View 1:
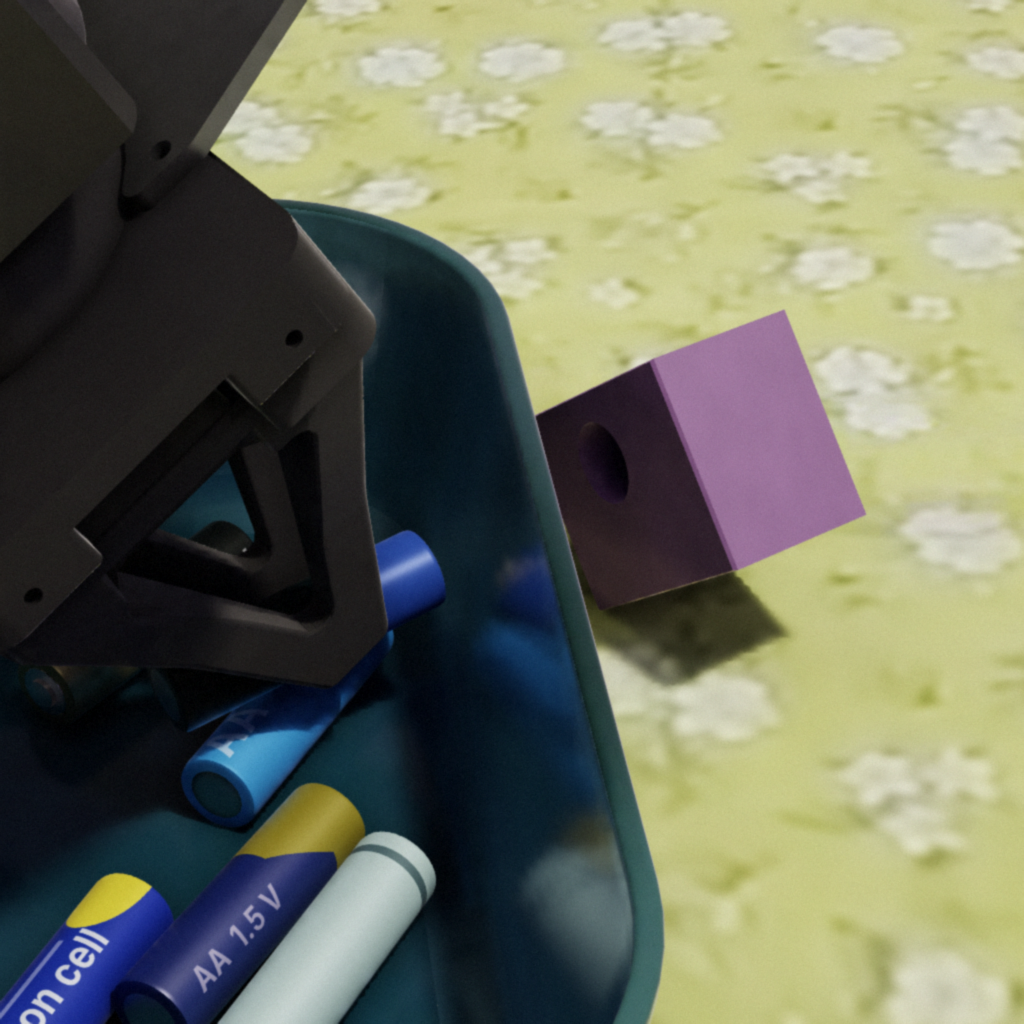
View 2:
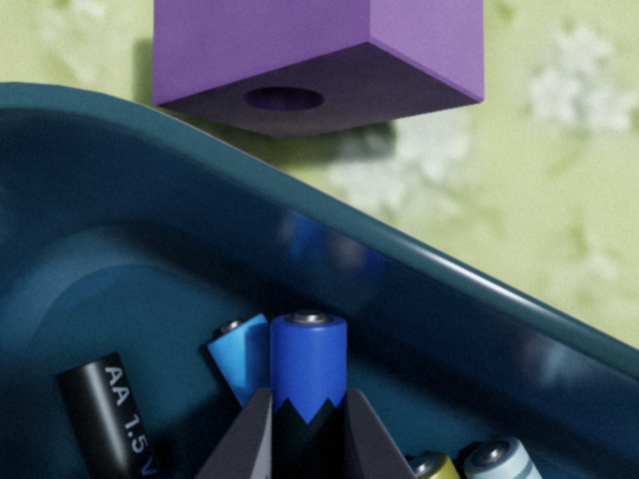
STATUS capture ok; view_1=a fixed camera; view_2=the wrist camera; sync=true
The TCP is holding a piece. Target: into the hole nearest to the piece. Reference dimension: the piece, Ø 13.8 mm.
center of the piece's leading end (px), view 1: (432, 563)
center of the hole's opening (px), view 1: (603, 463)
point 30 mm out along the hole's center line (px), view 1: (458, 520)
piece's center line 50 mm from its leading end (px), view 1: (167, 693)
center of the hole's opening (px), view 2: (283, 99)
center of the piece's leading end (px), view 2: (309, 311)
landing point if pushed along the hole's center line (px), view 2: (309, 104)
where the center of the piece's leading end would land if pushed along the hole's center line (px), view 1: (618, 488)
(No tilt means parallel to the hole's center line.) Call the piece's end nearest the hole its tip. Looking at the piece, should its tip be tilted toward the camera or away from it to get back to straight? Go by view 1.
away
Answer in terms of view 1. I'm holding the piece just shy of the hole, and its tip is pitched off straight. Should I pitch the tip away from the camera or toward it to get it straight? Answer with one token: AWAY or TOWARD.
AWAY
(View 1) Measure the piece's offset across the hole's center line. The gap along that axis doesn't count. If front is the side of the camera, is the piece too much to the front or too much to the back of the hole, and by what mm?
Too much to the front, 1.9 mm.
